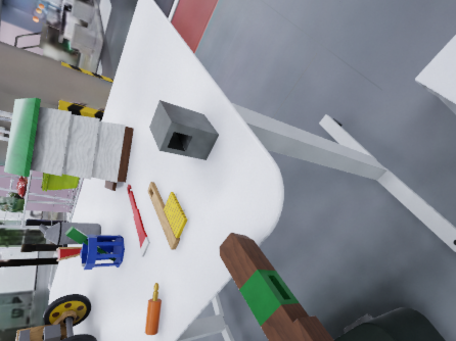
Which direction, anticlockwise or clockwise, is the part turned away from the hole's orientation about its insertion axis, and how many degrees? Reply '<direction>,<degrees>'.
clockwise,12
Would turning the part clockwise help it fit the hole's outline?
No.
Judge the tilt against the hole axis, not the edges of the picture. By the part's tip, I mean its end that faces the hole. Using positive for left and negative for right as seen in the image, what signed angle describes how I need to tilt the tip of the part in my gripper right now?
-4°
